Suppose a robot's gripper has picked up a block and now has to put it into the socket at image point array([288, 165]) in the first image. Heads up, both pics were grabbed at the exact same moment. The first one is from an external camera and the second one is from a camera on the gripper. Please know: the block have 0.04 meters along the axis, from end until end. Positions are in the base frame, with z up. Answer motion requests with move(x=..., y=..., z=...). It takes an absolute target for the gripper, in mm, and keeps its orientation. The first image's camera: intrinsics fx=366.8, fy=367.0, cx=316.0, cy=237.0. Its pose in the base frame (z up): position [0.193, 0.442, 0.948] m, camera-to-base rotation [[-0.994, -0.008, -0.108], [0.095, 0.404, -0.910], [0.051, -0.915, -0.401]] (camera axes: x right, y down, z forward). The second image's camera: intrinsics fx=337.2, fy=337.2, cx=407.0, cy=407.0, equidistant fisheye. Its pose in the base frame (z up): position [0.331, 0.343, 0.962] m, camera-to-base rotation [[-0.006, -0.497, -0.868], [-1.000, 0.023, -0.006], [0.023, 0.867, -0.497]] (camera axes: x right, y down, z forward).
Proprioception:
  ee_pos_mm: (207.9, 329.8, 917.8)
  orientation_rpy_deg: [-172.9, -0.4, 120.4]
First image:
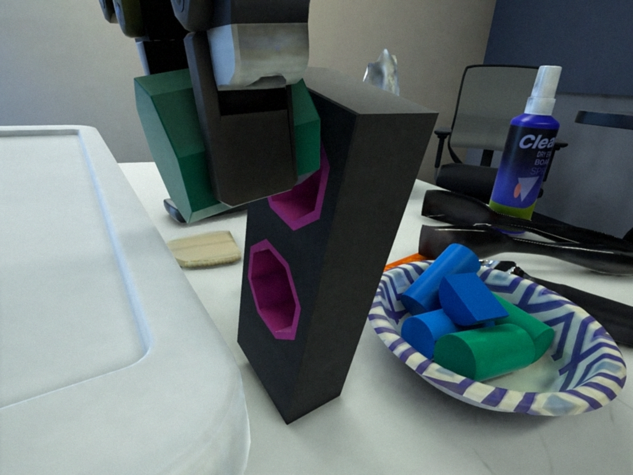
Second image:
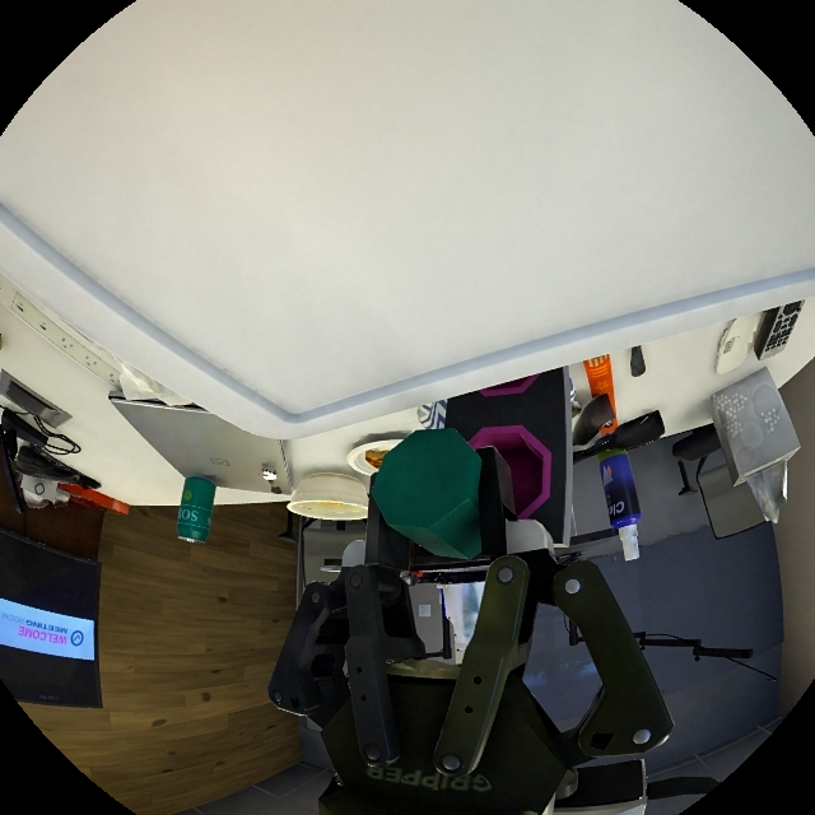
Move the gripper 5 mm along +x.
move(x=212.9, y=329.8, z=917.8)

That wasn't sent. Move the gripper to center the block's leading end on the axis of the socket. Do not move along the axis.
move(x=215.6, y=316.6, z=899.8)
